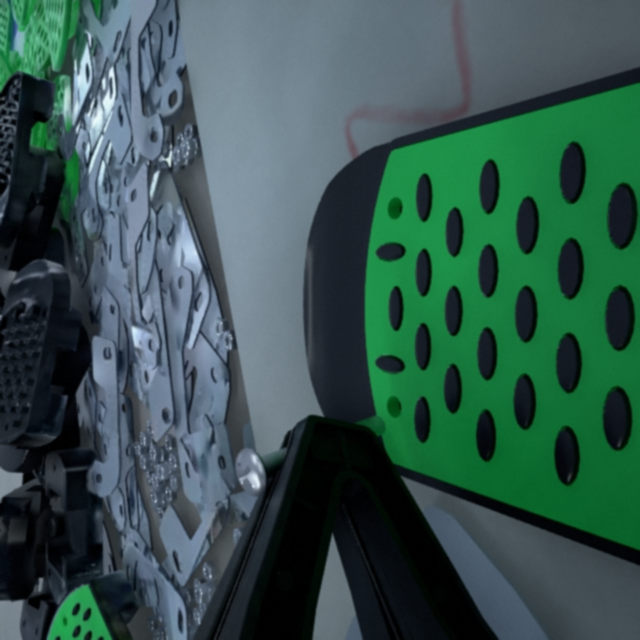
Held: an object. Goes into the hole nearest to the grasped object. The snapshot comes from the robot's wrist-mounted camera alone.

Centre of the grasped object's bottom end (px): (378, 425)
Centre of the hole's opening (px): (394, 407)
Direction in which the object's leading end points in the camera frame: [0.75, -0.15, 0.64]
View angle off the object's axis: 48°
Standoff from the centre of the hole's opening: 4.5 mm
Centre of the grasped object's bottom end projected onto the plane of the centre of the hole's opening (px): (396, 422)

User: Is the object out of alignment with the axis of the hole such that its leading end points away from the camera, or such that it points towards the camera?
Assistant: Away

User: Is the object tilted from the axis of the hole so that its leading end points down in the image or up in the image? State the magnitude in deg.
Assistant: Up, 8°

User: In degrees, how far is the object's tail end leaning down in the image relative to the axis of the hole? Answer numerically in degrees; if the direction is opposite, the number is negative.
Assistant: 8

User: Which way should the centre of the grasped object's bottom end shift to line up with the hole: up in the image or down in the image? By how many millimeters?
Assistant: Up, 3.0 mm

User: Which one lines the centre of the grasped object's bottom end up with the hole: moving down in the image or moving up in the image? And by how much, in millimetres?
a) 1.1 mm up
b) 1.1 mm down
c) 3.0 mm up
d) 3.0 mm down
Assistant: c
